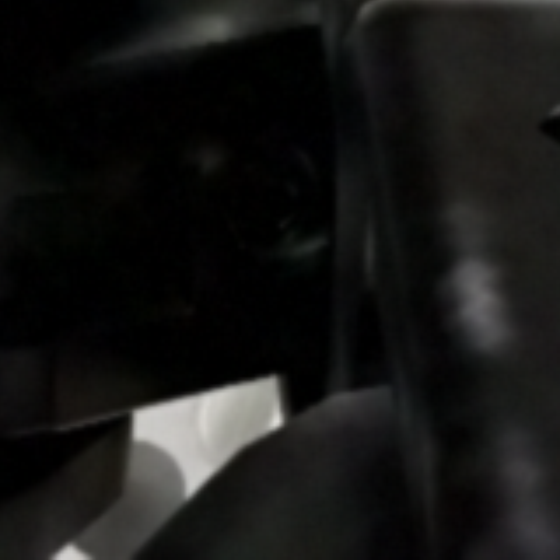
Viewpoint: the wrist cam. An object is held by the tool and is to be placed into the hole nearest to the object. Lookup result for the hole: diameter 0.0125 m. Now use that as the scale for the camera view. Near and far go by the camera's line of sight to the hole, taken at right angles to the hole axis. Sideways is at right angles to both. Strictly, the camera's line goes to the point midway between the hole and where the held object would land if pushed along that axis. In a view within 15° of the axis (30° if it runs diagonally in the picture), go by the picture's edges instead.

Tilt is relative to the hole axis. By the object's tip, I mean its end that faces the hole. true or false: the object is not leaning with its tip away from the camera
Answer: false

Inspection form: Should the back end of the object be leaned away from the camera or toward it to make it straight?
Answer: The back end should be leaned 24° away from the camera.

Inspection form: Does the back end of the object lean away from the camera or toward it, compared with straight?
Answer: The back end leans 24° toward the camera.

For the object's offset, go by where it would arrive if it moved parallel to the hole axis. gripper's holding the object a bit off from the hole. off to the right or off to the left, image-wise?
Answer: to the right

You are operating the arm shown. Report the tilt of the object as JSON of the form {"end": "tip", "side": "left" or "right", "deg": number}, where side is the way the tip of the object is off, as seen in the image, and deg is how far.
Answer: {"end": "tip", "side": "left", "deg": 9}

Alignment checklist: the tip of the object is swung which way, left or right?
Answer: left

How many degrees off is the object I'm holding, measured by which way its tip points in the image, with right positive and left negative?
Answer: -9°
